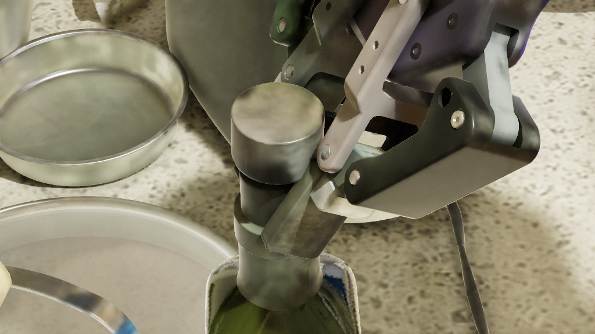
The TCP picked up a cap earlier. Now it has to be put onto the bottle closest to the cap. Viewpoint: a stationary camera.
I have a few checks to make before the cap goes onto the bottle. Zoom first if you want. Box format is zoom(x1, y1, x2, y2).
zoom(200, 60, 340, 200)
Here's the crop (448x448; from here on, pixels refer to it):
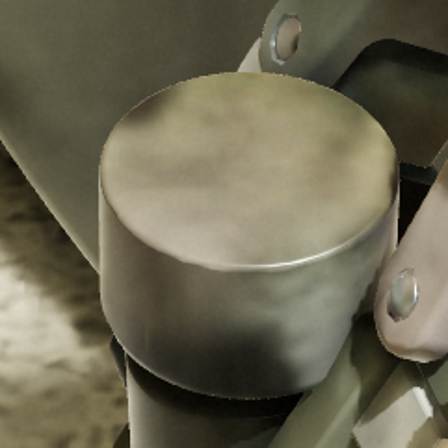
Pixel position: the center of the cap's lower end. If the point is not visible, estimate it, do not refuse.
x=246, y=303
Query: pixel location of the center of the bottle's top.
x=243, y=340
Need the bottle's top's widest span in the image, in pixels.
238 px
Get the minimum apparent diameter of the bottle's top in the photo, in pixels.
158 px
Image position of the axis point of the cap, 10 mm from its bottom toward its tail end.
x=248, y=232
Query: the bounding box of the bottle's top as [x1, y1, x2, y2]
[124, 262, 361, 420]
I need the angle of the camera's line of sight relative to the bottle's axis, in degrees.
48°
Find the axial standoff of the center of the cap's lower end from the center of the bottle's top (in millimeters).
5.7 mm
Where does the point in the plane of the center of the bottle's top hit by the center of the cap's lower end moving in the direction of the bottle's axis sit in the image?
x=248, y=344
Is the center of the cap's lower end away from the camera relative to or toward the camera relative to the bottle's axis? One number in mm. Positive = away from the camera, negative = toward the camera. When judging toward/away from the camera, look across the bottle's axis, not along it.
-0.6
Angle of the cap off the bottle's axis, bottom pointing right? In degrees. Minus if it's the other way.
-2
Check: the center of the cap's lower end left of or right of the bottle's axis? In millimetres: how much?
right, 0.5 mm
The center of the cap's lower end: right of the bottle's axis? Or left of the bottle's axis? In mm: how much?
right, 0.5 mm
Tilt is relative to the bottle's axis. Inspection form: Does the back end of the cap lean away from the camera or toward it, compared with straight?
The back end leans 2° toward the camera.
